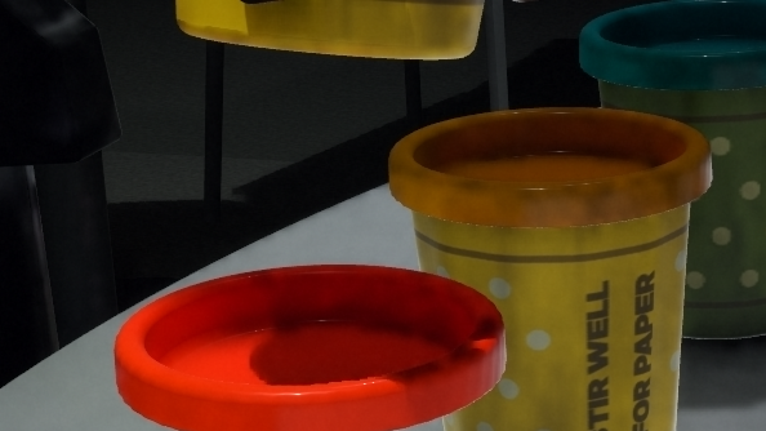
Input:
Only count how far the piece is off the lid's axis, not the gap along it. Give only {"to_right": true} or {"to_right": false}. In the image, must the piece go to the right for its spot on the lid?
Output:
{"to_right": false}
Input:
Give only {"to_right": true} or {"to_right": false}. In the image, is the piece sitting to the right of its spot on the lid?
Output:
{"to_right": true}
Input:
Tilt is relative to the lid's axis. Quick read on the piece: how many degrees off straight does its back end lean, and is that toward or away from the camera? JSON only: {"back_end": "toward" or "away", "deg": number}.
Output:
{"back_end": "away", "deg": 10}
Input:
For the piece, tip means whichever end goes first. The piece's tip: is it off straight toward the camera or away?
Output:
Toward, by 10°.
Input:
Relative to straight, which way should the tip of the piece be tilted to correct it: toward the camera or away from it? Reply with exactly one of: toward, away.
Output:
away
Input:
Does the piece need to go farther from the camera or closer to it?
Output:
Farther from the camera, by 4.1 mm.
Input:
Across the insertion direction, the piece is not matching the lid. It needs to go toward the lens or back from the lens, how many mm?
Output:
Back from the lens, 4.1 mm.
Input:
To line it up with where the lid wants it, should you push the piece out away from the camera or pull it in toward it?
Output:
Push out
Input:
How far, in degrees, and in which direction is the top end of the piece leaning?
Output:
9° to the right
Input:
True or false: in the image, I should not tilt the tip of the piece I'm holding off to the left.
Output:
True
